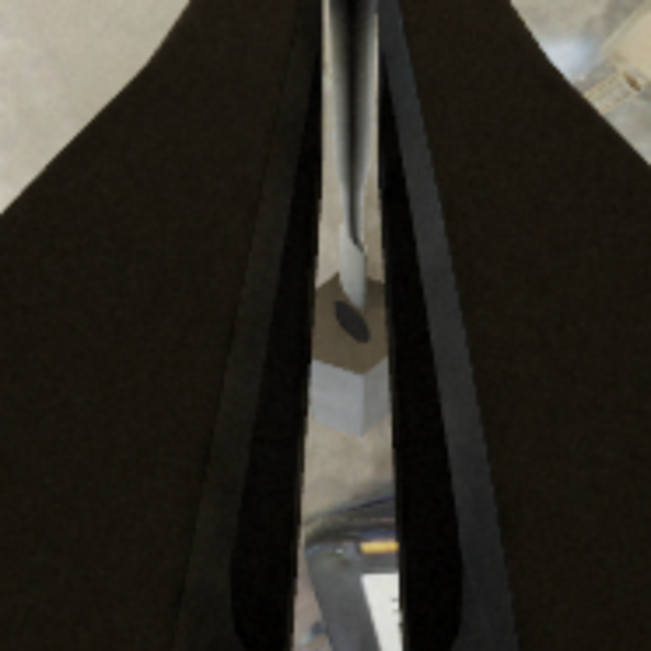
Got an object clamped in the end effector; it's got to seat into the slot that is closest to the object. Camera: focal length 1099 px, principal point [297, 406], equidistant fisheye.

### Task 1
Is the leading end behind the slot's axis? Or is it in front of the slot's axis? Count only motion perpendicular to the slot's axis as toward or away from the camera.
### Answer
Behind
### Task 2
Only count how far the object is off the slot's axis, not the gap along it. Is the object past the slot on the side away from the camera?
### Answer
Yes
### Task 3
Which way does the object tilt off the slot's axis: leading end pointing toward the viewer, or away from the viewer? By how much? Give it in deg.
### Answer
Away, 4°
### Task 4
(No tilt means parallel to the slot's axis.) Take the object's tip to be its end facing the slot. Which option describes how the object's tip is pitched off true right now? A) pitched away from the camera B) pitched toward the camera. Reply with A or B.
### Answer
A
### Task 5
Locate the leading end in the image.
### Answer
[352, 300]
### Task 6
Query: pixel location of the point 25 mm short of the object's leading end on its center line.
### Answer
[352, 248]
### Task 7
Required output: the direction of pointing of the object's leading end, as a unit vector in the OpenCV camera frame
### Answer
[0.05, 0.20, 0.98]
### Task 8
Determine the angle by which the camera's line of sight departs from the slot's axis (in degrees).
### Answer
20°
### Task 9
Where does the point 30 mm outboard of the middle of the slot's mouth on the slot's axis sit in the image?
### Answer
[350, 245]
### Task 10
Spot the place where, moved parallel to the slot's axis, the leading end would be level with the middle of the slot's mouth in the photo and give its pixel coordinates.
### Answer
[352, 300]
